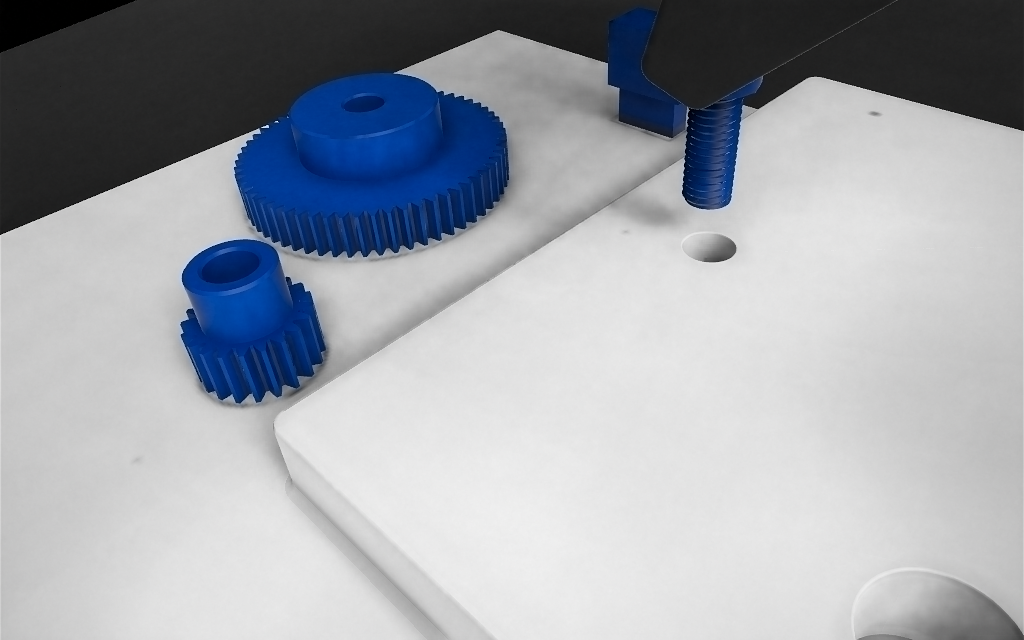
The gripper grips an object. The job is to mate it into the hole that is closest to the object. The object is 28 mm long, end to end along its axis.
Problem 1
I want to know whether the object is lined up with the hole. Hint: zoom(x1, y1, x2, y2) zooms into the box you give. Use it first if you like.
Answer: zoom(580, 20, 850, 290)
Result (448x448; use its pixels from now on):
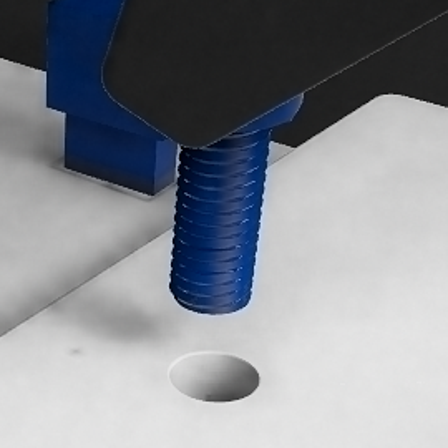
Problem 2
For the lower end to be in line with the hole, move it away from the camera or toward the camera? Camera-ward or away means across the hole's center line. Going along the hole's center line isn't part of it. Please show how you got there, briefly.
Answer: Lower end at x=209, y=293, hole at x=214, y=375
Gap along the axis ≈ 8.5 mm
Pushed straight in, it lands at x=201, y=363
Its miss has a component of 11.4 px away from the camera
Scale that way ≈ 5.37 px/mm
Offset = 11.4 / 5.37 = 2.1 mm
Answer: Toward
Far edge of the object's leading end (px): x=212, y=271
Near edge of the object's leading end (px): x=207, y=315
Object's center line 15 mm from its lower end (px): x=223, y=156
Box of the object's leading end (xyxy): [168, 272, 251, 315]
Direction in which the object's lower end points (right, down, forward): [0.08, 0.75, 0.65]
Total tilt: 1°
